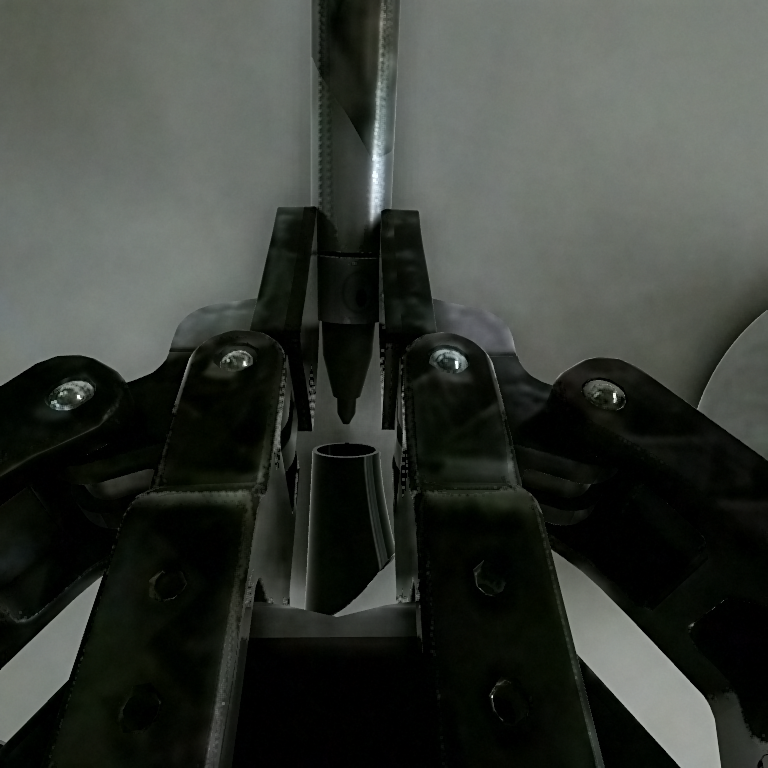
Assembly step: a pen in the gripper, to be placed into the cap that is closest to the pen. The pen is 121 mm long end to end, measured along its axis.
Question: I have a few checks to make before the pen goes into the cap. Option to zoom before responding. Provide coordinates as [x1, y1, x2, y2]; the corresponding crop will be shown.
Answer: [270, 300, 500, 530]
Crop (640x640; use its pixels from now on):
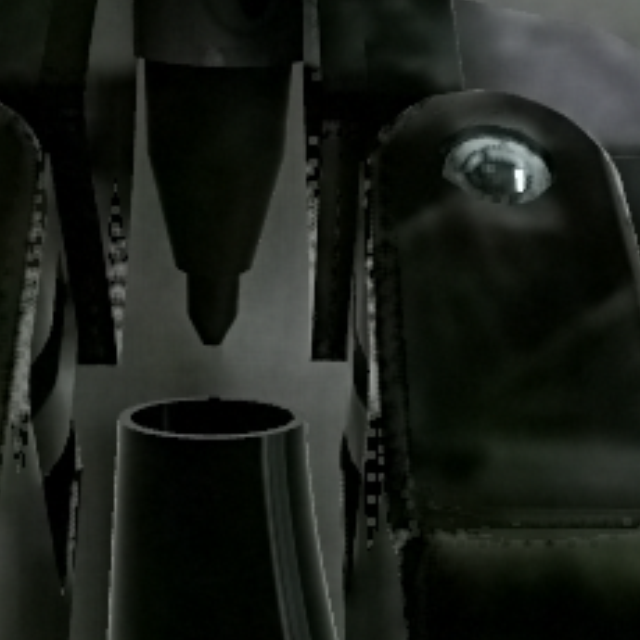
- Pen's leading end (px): (211, 345)
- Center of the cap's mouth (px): (212, 416)
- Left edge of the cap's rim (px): (130, 417)
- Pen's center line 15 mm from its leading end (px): (216, 160)
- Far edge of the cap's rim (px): (212, 399)
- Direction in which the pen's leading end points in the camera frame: [-0.04, 0.95, 0.31]
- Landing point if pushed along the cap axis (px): (211, 437)
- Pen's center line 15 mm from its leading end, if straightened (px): (213, 153)
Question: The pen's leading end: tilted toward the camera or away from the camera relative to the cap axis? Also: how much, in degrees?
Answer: Away, 13°
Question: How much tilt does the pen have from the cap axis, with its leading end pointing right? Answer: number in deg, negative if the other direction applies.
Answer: -1
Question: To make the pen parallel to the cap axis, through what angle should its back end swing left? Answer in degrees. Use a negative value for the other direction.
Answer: 1
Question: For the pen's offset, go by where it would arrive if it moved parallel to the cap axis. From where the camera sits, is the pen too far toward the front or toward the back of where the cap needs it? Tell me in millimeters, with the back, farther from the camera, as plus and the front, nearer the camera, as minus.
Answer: -7.5 mm
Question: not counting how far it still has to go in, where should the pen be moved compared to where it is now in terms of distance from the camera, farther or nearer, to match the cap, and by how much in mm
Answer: farther, 7.5 mm
